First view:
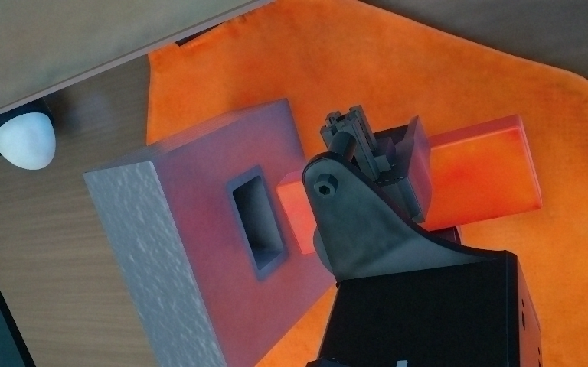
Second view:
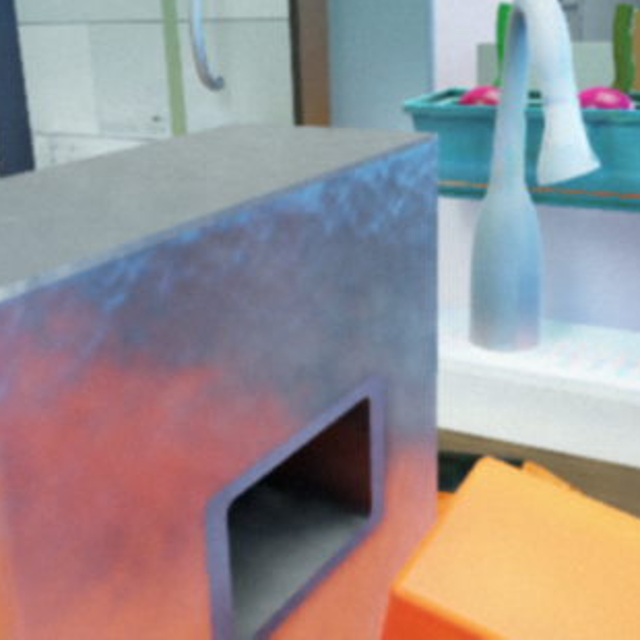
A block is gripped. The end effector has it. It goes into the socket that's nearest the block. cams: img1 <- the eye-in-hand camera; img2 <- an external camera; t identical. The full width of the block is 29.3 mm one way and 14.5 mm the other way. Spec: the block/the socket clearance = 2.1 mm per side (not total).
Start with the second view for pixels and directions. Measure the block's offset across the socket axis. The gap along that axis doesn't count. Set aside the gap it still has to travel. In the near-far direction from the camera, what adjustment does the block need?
Move it nearer the camera.
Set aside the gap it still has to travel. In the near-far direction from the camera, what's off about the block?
It's too far from the camera.
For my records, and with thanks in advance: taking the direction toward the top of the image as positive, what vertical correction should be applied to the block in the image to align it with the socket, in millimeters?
+1.4 mm
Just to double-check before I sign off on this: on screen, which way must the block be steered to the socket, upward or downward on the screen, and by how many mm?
Upward, 1.4 mm
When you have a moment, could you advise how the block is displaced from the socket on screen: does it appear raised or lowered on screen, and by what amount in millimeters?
Lowered, 1.4 mm
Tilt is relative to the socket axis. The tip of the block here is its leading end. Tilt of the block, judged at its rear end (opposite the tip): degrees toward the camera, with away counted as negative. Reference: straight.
-10°
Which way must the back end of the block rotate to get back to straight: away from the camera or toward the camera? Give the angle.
Toward the camera, 10°
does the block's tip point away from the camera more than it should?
no
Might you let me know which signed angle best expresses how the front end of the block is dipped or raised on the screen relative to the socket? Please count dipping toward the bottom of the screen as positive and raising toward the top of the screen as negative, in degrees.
-9°
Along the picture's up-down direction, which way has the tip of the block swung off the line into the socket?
Upward
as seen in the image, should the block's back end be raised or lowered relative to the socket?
it should be raised.
